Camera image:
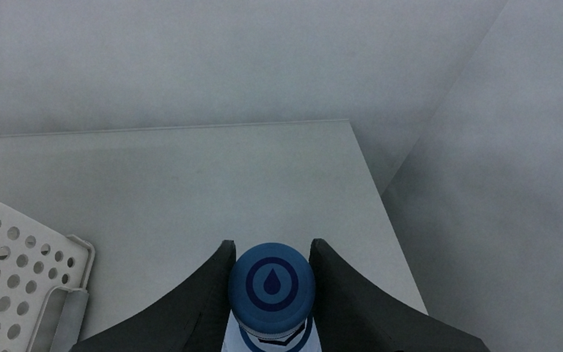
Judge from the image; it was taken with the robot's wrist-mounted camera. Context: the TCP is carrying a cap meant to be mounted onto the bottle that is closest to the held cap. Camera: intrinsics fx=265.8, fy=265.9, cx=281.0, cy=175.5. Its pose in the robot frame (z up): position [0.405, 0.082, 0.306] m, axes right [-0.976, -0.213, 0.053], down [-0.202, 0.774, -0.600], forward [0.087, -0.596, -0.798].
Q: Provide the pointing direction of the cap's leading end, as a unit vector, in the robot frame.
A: [0.00, 0.01, -1.00]
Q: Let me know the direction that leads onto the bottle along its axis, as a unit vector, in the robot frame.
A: [0.00, 0.00, -1.00]
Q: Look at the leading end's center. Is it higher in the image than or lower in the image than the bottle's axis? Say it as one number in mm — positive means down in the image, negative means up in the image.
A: -4
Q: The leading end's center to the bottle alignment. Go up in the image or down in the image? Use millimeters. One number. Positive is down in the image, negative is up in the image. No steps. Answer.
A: 4
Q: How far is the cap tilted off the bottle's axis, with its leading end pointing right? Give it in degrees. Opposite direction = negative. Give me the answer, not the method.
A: 0
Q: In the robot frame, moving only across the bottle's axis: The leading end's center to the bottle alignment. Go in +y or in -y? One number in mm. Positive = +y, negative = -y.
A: 3
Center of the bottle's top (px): (276, 309)
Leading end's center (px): (271, 292)
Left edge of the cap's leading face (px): (230, 292)
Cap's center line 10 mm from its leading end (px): (272, 285)
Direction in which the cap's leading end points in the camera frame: [-0.05, 0.61, 0.79]
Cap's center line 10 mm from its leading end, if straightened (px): (272, 285)
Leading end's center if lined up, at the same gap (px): (277, 304)
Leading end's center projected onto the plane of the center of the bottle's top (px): (270, 299)
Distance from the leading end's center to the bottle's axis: 5 mm
